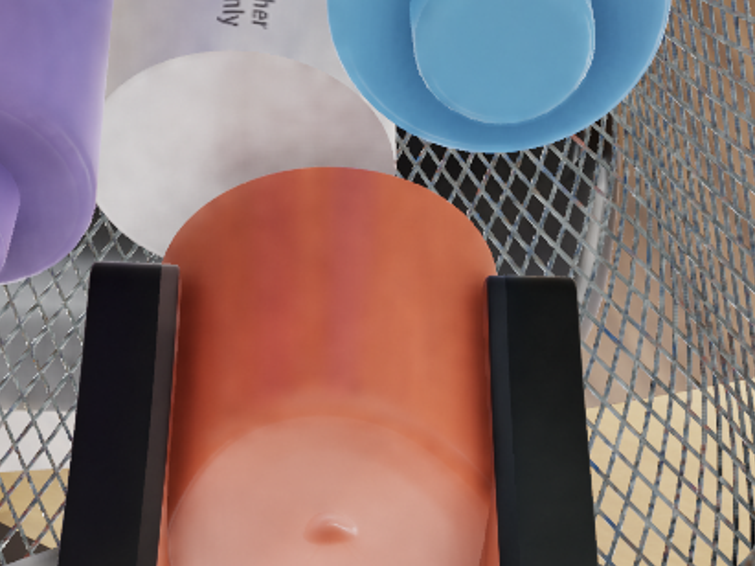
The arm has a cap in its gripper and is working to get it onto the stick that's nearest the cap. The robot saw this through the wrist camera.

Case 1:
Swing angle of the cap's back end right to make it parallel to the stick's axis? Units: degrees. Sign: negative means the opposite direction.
-1
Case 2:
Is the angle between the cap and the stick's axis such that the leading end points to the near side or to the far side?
Far side
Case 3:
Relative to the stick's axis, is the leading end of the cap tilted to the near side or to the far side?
Far side
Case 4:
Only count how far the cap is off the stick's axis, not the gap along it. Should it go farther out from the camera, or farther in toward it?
Farther in toward the camera, 5 mm.
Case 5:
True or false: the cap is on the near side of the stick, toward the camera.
False
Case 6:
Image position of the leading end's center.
(328, 290)
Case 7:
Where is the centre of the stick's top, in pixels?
(239, 170)
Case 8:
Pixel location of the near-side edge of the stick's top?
(242, 49)
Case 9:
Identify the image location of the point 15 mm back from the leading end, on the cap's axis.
(329, 430)
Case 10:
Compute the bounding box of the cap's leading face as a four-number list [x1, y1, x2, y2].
[159, 164, 497, 401]
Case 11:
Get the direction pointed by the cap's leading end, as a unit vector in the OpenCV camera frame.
[-0.01, -0.70, 0.72]
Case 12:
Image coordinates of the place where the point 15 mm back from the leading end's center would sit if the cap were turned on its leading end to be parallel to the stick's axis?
(324, 435)
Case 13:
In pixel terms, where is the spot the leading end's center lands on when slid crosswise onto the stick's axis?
(233, 246)
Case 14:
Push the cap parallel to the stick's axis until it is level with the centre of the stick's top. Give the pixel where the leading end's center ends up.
(329, 213)
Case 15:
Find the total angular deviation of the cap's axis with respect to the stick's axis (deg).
3°
